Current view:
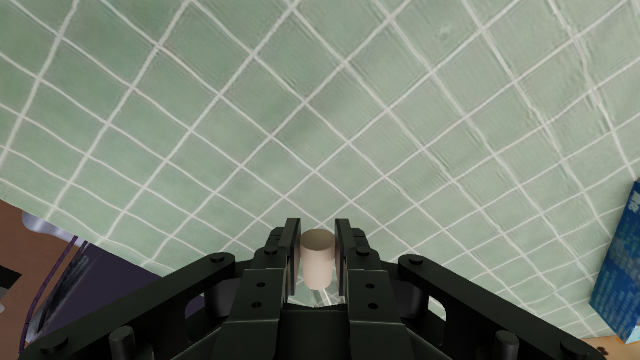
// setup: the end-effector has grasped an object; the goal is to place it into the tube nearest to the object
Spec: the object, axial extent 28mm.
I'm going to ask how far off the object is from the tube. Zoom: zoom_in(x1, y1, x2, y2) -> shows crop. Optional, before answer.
zoom_in(250, 220, 380, 350)
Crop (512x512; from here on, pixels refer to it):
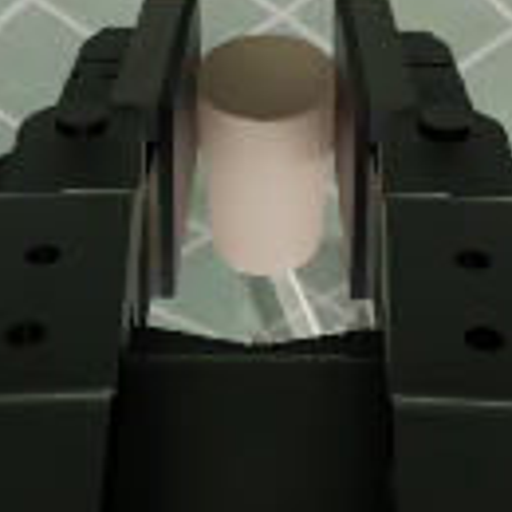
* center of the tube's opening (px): [300, 283]
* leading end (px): [265, 236]
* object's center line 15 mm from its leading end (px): [266, 151]
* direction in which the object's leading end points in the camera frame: [-0.01, 0.90, 0.43]
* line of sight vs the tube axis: 34 degrees
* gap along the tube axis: 13.2 mm
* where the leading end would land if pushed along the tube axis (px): [286, 289]
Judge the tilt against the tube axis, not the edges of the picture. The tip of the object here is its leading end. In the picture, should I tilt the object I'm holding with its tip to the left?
No
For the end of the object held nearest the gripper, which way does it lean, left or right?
right
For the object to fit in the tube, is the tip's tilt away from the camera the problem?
No
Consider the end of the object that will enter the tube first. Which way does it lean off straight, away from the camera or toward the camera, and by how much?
Toward the camera, 7°
